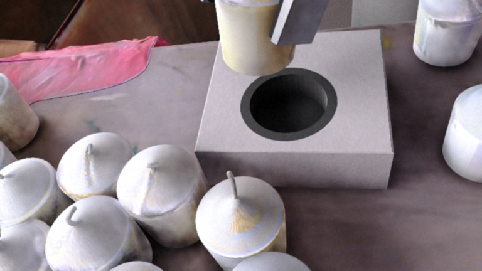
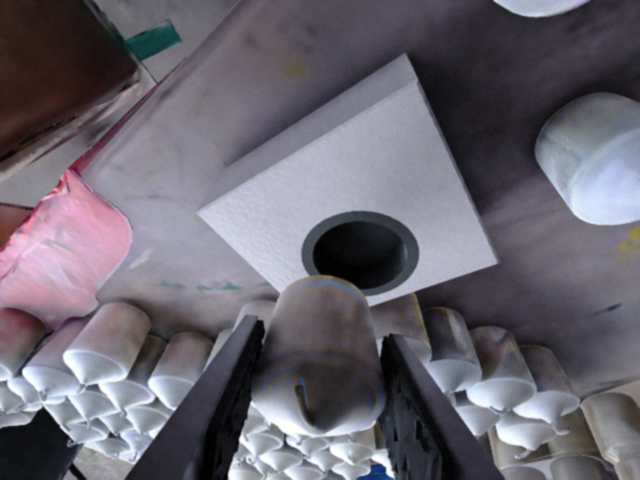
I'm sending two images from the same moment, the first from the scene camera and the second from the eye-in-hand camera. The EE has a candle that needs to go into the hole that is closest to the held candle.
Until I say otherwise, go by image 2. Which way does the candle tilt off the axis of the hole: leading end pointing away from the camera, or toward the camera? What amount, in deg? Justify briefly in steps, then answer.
Leading end at [322, 308]
30 mm back along its center line: [318, 378]
If it were straight, that would be at [315, 386]
The difference has a component of 7.3 px toward the camera
At about 1.63 px/mm, that's 7.3 / 1.63 = 4.5 mm
Its rear end leans asin(4.5 / 30) = 9° that way, so its leading end points away from the camera
Answer: Away, 9 degrees

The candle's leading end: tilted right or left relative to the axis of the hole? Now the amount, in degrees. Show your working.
Leading end at [322, 308]
30 mm back along its center line: [318, 378]
If it were straight, that would be at [315, 386]
The difference has a component of 2.9 px right
At about 3.31 px/mm, that's 2.9 / 3.31 = 0.9 mm
Its rear end leans asin(0.9 / 30) = 2° that way, so its leading end points left
Answer: Left, 2 degrees

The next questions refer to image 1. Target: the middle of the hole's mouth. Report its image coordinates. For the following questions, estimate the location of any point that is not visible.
[287, 101]

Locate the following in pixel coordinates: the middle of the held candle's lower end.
[258, 56]

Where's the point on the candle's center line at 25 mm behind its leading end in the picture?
[257, 9]

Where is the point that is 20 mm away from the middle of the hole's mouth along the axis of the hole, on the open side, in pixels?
[284, 74]

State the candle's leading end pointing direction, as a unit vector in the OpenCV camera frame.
[0.05, 0.68, 0.73]

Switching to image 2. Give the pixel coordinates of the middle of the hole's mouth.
[359, 258]

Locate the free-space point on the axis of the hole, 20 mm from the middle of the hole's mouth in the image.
[359, 294]

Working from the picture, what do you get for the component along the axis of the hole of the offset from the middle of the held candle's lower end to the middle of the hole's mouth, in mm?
26.6 mm

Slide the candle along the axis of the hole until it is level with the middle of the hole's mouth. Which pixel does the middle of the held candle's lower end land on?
[326, 259]

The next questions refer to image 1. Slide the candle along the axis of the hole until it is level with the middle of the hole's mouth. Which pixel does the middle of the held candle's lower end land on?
[265, 93]

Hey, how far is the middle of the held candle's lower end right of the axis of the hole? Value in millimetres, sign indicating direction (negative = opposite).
-10.8
